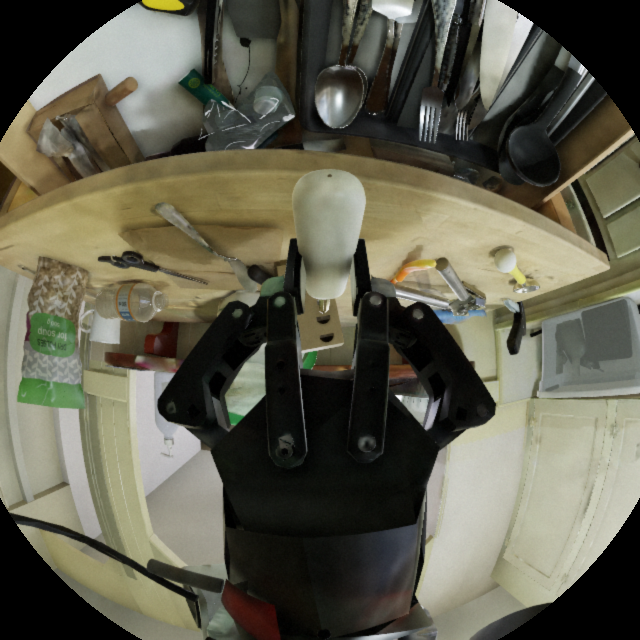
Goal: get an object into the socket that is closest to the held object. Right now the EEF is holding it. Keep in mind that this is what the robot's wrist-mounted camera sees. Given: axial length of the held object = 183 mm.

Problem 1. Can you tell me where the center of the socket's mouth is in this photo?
(323, 319)
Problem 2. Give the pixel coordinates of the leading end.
(324, 313)
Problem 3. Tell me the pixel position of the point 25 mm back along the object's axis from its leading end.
(324, 305)
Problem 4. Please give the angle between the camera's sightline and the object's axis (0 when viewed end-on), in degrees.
16°
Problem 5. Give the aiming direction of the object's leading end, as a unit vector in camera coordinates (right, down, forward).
[0.00, 0.24, 0.97]
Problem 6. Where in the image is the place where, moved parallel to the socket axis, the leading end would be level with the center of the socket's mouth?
(324, 316)
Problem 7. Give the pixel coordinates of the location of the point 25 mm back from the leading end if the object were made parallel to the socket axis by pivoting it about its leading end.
(324, 307)
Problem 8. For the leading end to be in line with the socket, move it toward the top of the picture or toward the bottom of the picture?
down
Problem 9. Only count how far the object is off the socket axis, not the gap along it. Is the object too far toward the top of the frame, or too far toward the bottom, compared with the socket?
Too far toward the top
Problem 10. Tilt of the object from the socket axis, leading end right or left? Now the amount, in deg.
left, 1°
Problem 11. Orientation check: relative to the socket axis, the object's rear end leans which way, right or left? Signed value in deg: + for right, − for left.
1
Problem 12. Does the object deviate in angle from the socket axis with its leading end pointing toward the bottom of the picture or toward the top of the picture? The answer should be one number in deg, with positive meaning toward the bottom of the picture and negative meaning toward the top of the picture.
4
